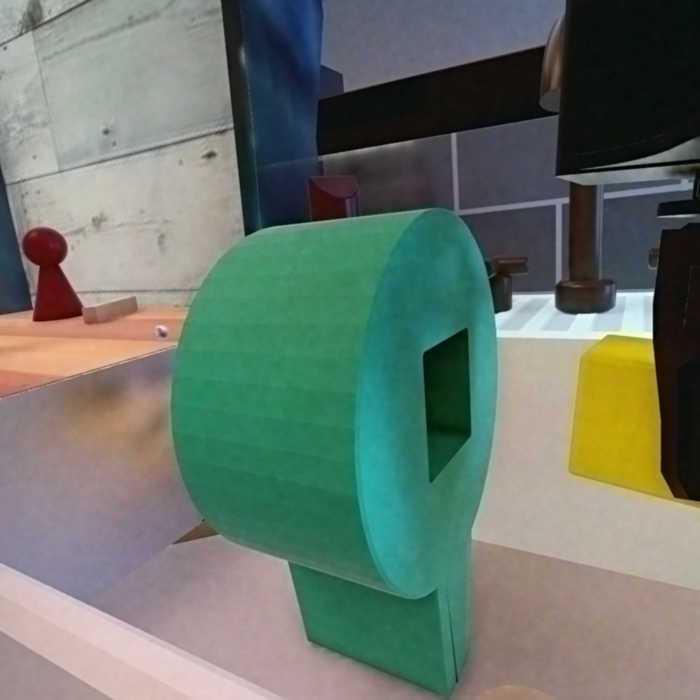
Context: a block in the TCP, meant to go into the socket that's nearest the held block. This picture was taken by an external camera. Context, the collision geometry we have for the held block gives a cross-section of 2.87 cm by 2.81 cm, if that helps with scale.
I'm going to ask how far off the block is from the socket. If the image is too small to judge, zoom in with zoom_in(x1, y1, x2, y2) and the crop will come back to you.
zoom_in(350, 210, 700, 560)
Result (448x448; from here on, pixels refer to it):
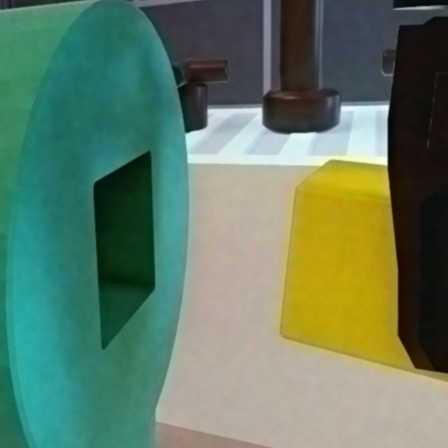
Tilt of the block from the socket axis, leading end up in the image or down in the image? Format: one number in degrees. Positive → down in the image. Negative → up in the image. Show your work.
Leading end at (304,242)
10 mm back along its center line: (364,253)
If it were straight, that would be at (364,247)
The difference has a component of 6.1 px down in the image
At about 5.55 px/mm, that's 6.1 / 5.55 = 1.1 mm
Its tail end leans asin(1.1 / 10) = 6° that way, so its leading end points up in the image
Answer: -6
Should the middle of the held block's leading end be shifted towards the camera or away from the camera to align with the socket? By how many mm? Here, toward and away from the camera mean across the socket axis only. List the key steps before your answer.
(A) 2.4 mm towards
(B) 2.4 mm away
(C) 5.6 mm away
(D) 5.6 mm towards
Leading end at (304,242), socket at (128,242)
Gap along the axis ≈ 33.5 mm
Pushed straight in, it lands at (133,228)
Its miss has a component of 3.7 px away from the camera
Scale that way ≈ 1.55 px/mm
Offset = 3.7 / 1.55 = 2.4 mm
Answer: A
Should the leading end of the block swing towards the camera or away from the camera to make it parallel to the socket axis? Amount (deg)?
4° towards
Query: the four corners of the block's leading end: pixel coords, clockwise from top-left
(294,184), (327,157), (312,287), (277,339)
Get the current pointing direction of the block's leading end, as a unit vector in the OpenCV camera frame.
[-0.80, -0.14, 0.58]
